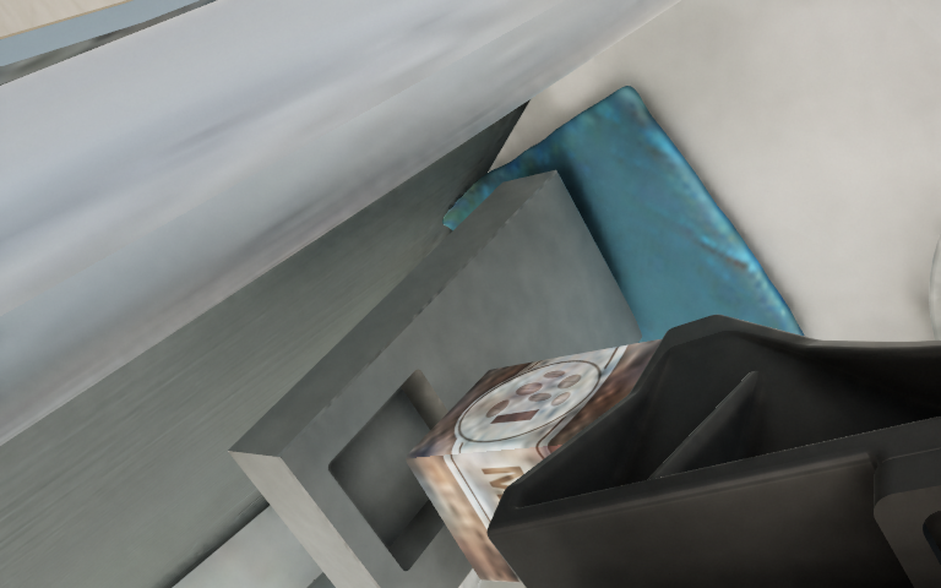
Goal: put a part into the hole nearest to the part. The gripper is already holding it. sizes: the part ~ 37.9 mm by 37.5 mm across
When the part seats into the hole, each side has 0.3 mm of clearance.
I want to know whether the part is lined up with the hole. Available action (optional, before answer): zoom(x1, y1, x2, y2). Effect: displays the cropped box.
zoom(210, 178, 620, 588)
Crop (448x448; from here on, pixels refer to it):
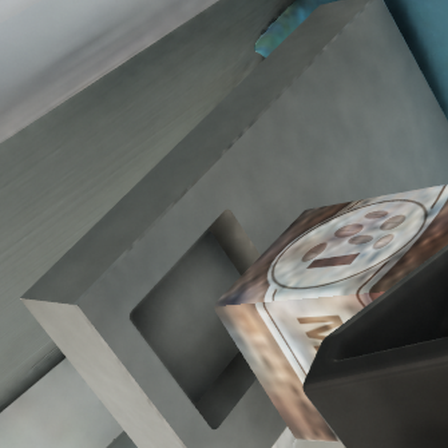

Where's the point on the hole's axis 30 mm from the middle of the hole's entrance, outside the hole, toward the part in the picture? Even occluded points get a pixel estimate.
[305, 327]

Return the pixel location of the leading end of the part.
[303, 320]

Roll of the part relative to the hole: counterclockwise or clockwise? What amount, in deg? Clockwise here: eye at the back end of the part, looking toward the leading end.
clockwise, 5.7°

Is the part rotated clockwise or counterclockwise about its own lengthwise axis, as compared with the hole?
clockwise

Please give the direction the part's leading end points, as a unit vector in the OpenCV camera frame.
[-0.67, 0.18, 0.71]

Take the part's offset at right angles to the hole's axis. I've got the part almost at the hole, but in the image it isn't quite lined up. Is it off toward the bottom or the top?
top

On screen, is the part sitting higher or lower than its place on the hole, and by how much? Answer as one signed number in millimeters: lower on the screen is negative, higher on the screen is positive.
+1.4 mm

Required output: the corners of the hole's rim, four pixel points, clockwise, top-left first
[228, 206], [302, 319], [214, 432], [127, 315]

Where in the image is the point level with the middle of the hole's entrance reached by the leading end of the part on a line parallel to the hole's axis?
[236, 313]

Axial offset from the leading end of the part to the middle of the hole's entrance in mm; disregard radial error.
24.2 mm

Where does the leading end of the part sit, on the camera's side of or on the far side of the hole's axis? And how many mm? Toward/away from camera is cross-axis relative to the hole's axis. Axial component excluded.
far side, 4.6 mm

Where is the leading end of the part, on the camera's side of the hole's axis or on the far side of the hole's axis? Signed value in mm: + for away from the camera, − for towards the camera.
4.6

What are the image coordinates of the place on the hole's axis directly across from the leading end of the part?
[287, 325]

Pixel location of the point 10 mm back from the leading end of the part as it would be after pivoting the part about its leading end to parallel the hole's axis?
[333, 324]

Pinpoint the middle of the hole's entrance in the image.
[221, 317]
